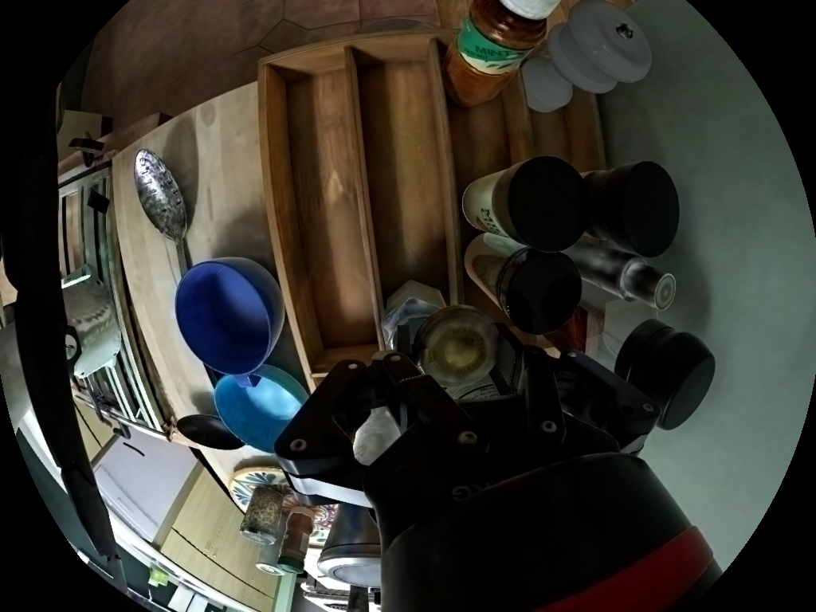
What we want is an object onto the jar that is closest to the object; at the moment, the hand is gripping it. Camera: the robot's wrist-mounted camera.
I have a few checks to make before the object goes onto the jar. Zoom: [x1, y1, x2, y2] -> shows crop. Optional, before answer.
[310, 180, 550, 420]
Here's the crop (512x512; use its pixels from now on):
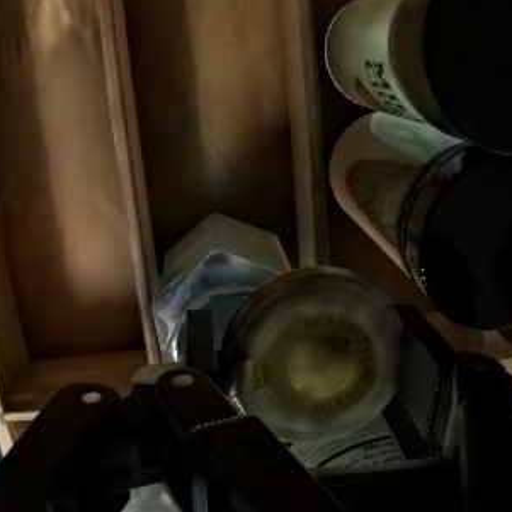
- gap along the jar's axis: 20.2 mm
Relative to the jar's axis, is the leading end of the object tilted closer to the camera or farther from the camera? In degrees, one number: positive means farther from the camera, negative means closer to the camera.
3
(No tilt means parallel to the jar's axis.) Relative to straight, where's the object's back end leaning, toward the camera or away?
It's leaning toward the camera.
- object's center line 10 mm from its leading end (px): (321, 371)
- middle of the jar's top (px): (237, 358)
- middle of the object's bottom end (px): (313, 355)
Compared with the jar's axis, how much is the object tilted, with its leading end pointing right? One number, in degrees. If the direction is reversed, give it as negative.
-1
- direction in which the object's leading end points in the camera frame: [-0.04, -0.27, 0.96]
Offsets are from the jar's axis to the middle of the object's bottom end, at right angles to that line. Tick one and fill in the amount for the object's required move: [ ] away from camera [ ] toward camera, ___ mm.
Away from camera, 5.4 mm
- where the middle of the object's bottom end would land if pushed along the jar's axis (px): (300, 324)
